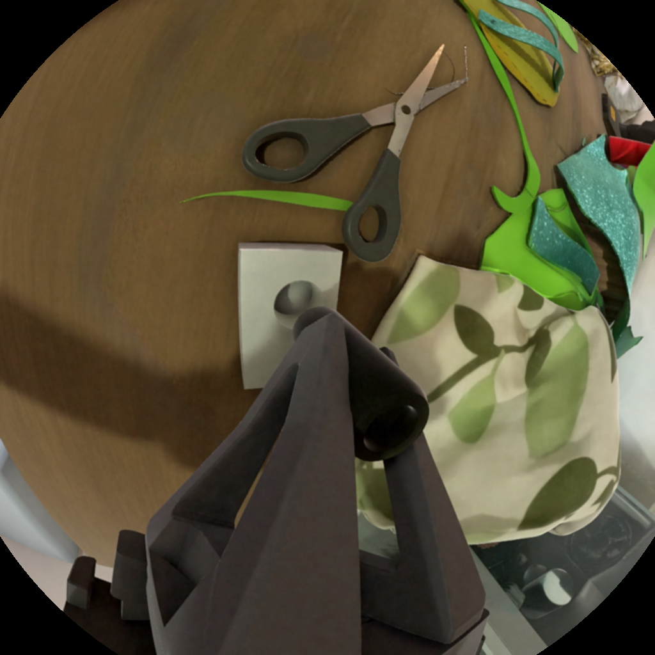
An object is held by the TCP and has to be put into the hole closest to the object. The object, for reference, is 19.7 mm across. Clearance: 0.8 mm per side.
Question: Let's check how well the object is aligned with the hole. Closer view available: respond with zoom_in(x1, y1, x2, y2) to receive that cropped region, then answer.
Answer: zoom_in(190, 230, 490, 530)
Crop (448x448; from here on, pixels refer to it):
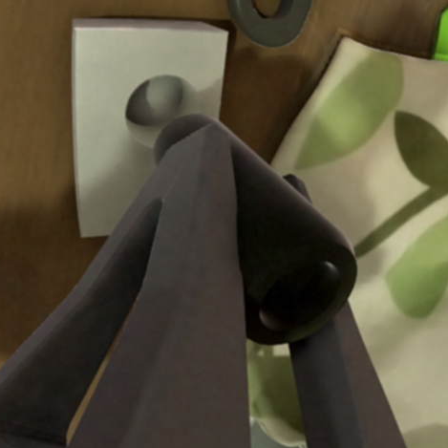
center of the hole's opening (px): [163, 112]
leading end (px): [190, 150]
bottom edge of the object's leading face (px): [192, 185]
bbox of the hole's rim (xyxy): [125, 74, 201, 148]
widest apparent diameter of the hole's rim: 78 px
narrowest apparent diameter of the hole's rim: 71 px
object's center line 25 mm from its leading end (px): [226, 197]
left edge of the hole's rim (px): [125, 117]
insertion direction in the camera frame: [-0.33, -0.40, 0.86]
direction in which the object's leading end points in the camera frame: [-0.30, -0.34, 0.89]
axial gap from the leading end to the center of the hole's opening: 16.3 mm
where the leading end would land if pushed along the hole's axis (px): [173, 126]
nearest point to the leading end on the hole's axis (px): [180, 135]
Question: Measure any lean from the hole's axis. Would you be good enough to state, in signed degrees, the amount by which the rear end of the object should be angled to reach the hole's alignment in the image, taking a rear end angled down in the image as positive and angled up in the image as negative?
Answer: +4°
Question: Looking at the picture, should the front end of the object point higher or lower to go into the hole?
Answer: higher
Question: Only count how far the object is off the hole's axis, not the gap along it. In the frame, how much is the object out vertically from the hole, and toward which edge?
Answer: 4.3 mm, toward the bottom edge
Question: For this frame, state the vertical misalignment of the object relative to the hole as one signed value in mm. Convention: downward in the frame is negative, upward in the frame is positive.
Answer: -4.3 mm
